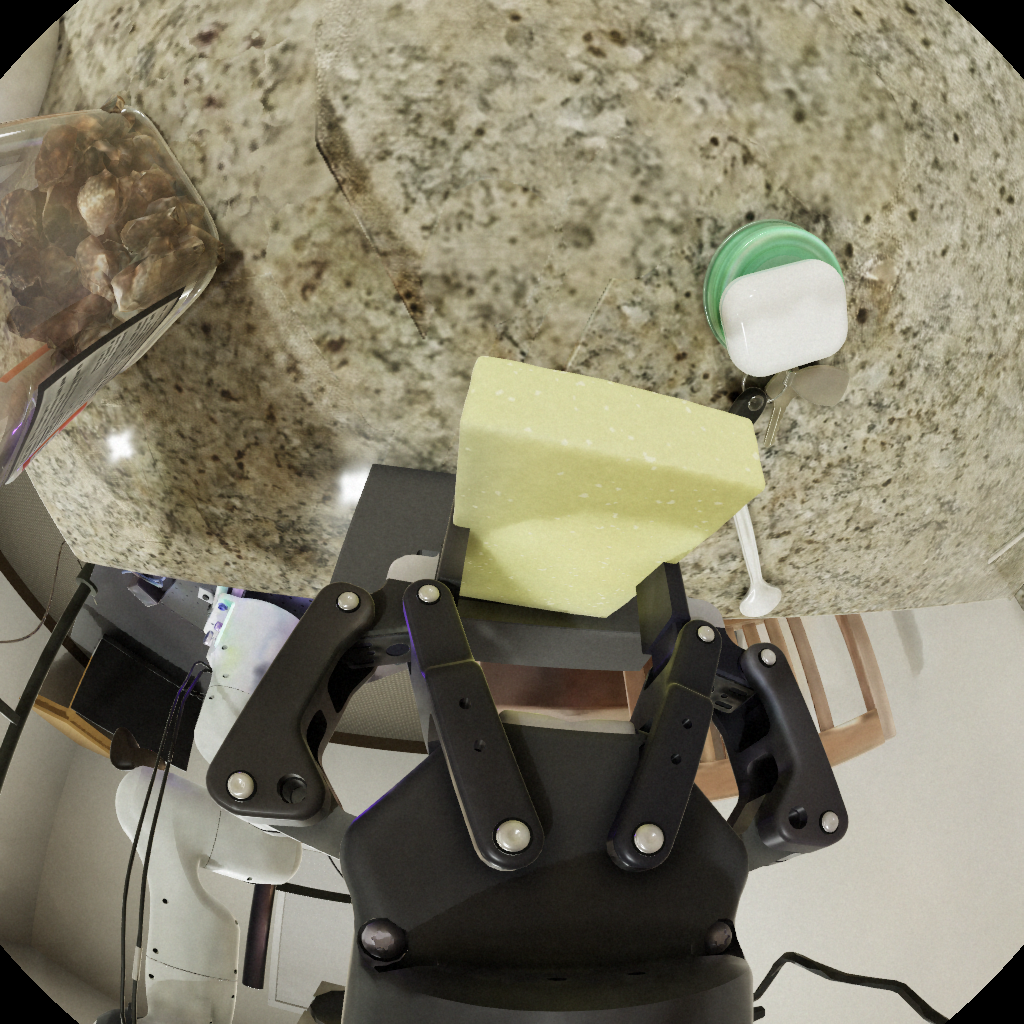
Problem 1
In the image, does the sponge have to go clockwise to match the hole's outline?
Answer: No.
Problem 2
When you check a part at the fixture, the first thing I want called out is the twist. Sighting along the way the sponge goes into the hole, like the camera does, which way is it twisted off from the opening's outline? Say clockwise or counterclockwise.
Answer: clockwise
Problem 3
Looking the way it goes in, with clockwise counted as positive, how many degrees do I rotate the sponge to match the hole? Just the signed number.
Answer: -4
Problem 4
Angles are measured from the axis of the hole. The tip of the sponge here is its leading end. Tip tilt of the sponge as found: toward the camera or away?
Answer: As found, the tip is tilted 21° away from the camera.
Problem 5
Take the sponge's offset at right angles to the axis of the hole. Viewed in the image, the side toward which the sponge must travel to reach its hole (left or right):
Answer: Left
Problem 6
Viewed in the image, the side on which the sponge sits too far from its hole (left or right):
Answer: Right
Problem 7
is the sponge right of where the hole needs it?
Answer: yes
